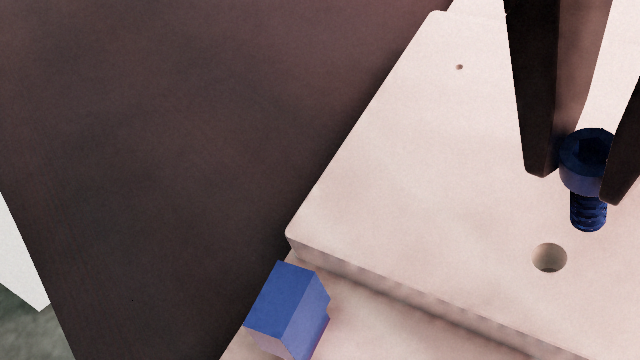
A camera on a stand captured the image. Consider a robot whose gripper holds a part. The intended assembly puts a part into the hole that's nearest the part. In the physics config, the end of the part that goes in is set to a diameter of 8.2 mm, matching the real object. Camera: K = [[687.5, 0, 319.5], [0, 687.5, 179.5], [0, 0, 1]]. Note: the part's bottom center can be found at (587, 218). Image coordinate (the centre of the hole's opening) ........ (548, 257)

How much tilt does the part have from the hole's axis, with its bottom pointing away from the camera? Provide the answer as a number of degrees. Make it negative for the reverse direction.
3
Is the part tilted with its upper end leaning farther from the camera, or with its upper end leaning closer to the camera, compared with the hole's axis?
closer
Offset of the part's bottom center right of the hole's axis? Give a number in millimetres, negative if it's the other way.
9.0
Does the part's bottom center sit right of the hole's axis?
yes
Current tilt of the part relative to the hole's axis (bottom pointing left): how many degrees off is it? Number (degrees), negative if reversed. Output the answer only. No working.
0
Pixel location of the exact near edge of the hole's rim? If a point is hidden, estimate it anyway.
(548, 272)
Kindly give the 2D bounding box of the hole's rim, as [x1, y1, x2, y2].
[531, 242, 566, 272]
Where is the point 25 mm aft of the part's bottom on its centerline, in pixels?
(591, 159)
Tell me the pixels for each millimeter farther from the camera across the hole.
3.3
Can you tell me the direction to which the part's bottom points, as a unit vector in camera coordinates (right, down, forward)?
[0.27, 0.54, 0.79]
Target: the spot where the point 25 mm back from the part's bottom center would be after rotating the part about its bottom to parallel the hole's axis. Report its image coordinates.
(592, 154)
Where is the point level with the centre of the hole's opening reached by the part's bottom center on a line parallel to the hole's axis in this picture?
(584, 261)
